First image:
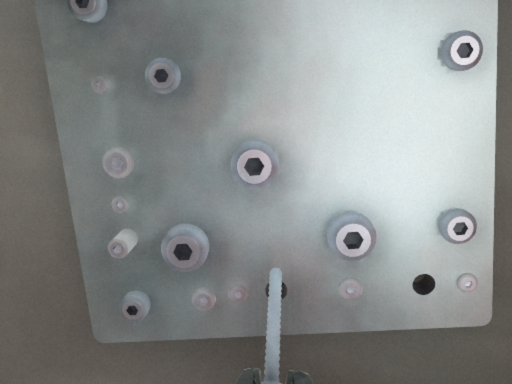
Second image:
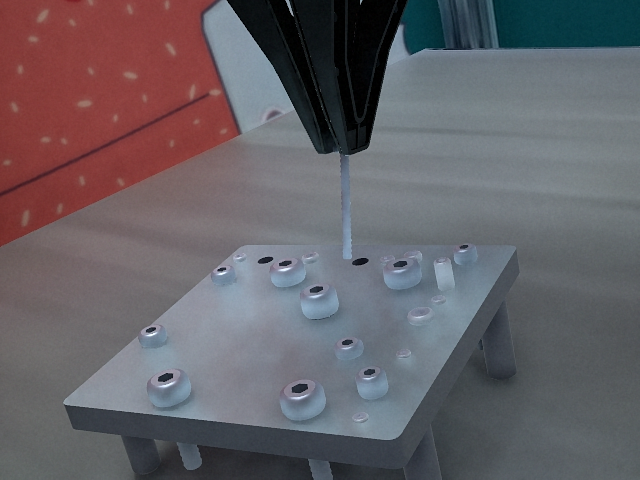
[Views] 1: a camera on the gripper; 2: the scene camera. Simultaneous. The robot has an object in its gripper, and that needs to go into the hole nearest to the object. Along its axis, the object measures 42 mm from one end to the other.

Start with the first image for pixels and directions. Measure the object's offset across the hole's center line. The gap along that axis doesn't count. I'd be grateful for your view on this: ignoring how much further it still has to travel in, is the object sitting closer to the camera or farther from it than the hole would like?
closer
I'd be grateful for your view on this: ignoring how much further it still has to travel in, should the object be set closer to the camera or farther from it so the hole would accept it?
farther
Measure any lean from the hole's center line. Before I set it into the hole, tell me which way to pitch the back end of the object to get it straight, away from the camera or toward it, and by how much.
Toward the camera by 18°
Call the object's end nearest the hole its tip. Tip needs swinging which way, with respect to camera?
Away from the camera.
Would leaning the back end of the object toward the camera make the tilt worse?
No
